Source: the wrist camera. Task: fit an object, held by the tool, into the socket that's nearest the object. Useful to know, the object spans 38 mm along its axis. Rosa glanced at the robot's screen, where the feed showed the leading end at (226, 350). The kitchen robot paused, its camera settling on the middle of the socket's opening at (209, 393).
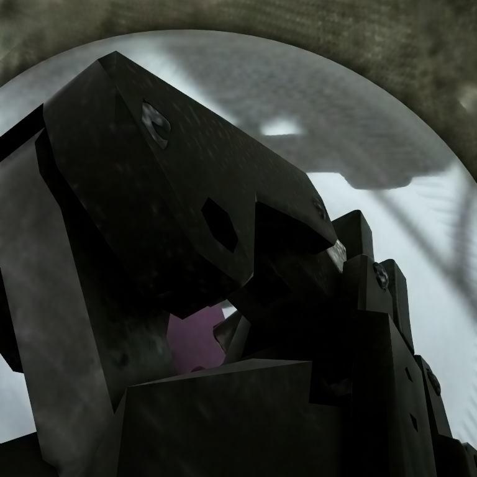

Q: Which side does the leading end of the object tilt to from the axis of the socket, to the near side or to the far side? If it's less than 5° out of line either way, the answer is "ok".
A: near side
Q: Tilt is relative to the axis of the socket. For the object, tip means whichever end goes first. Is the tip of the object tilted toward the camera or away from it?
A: toward
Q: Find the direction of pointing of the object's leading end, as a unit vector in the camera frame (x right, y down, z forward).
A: [-0.81, 0.58, 0.00]
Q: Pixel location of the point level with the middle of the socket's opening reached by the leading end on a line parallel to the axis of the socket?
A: (195, 368)
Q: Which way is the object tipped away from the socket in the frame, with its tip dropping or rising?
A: dropping
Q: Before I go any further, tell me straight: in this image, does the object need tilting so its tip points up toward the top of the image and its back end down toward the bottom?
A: Yes
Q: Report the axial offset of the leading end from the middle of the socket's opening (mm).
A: 10.7 mm
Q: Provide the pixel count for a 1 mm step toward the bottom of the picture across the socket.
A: 3.7
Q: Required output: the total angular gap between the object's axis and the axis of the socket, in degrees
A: 16°
